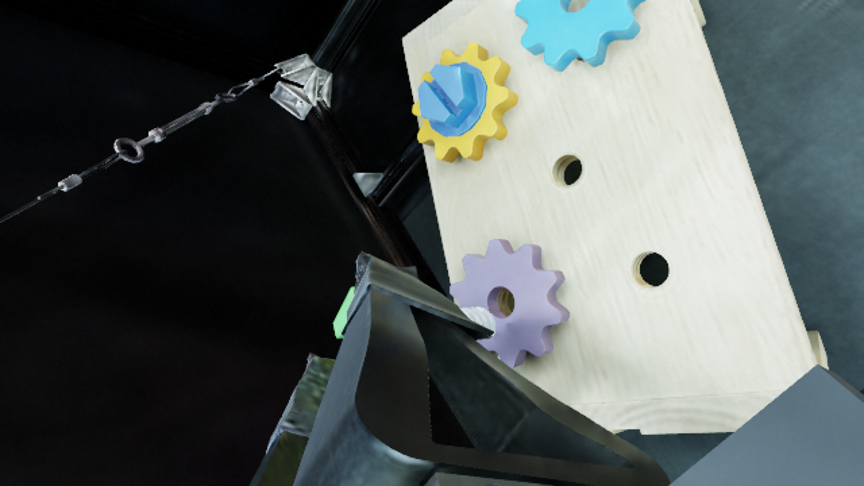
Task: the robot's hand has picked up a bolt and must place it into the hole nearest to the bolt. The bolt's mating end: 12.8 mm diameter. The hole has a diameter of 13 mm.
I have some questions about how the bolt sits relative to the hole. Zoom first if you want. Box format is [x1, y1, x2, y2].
[440, 250, 580, 390]
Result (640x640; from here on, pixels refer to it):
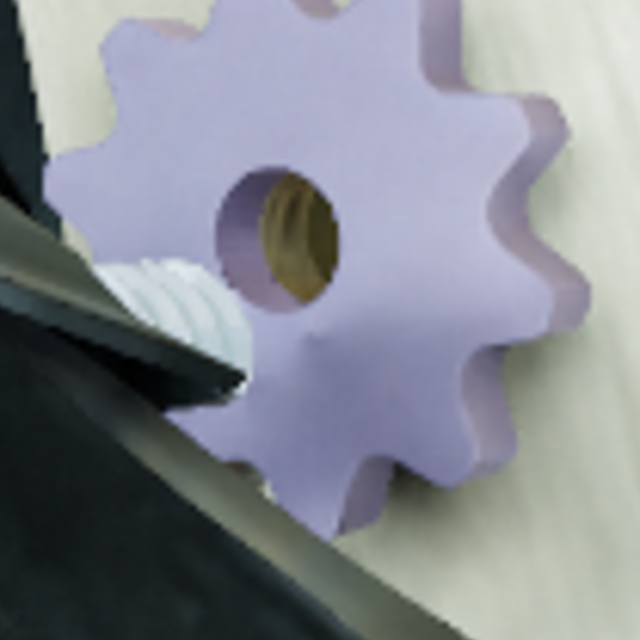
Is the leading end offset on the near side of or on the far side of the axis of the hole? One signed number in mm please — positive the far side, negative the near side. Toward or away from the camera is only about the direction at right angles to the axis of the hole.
-5
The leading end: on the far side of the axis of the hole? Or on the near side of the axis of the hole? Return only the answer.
near side
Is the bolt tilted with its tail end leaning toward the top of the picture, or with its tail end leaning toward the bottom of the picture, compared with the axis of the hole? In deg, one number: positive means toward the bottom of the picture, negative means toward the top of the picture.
-3
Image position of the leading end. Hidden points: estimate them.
[208, 339]
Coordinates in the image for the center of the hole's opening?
[275, 240]
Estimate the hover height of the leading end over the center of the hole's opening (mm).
21 mm
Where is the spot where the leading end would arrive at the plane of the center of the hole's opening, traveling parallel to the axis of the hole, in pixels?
[333, 317]
